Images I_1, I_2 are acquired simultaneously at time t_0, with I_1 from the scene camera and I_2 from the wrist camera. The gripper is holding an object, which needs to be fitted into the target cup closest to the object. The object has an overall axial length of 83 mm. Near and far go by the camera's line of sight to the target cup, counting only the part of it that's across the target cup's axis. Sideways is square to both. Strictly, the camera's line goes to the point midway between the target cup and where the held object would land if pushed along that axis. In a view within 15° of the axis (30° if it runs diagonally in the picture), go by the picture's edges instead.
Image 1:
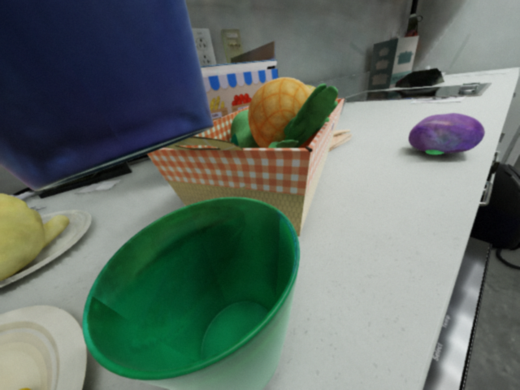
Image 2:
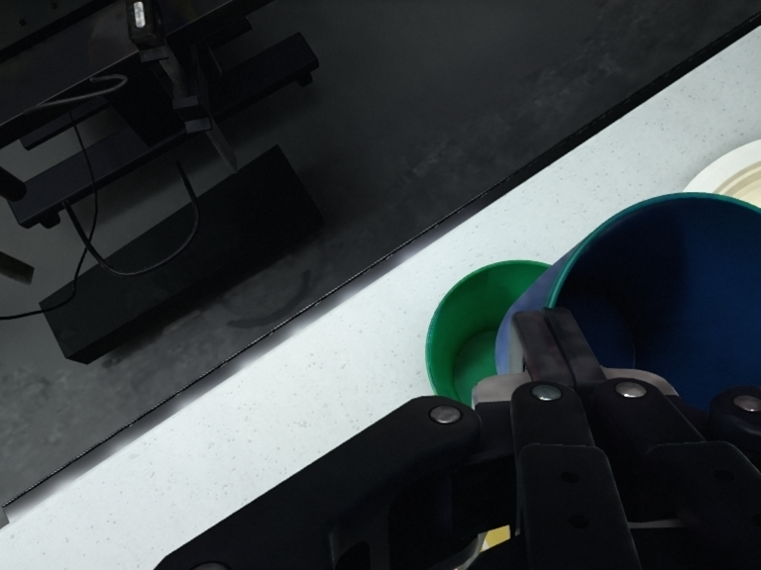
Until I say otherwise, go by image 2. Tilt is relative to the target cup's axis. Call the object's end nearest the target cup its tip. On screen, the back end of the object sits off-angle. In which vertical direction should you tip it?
Up
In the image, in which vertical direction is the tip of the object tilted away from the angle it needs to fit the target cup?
Up
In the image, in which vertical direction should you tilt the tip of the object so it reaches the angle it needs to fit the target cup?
Down
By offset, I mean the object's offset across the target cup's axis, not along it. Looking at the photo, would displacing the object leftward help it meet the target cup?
Yes
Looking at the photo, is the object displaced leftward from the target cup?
No
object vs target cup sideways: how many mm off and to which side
9 mm, right
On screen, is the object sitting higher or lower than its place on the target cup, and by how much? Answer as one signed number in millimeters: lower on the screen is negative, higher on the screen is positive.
-6 mm
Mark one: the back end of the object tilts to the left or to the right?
right
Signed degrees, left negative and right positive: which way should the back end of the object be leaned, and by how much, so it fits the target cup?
-10°
